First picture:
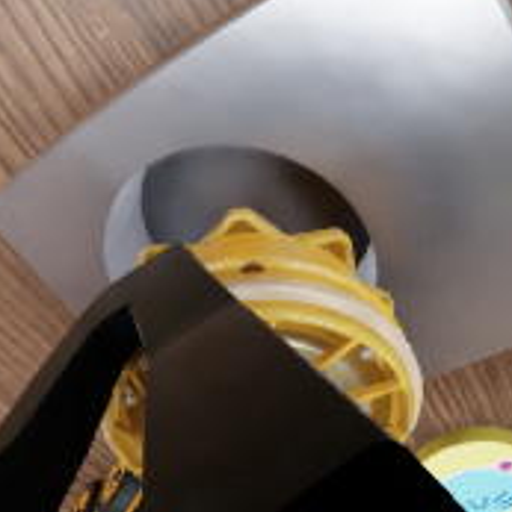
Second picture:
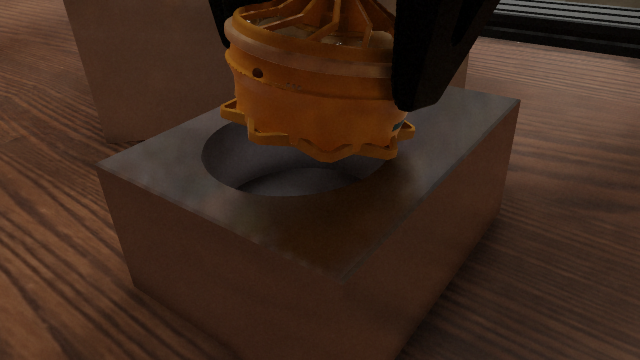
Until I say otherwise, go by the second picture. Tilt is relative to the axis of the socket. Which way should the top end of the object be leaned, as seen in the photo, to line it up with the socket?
Left
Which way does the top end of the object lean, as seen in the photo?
Right
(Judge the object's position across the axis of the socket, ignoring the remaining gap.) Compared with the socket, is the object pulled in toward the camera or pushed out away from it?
Pulled in
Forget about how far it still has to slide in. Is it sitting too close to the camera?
Yes
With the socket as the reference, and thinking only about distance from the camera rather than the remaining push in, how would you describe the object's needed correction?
Further from the camera
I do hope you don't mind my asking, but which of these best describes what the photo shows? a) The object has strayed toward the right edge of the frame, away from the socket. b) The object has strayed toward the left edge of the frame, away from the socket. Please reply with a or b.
a
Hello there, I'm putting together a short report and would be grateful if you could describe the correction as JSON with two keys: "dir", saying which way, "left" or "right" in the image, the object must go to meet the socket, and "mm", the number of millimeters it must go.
{"dir": "left", "mm": 6}
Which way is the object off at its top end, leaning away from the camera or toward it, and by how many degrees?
Away from the camera, 1.8°
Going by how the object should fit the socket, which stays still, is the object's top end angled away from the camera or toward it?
The top end is angled 1.8 degrees away from the camera.
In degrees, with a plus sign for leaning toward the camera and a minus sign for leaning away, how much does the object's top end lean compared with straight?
-1.8°
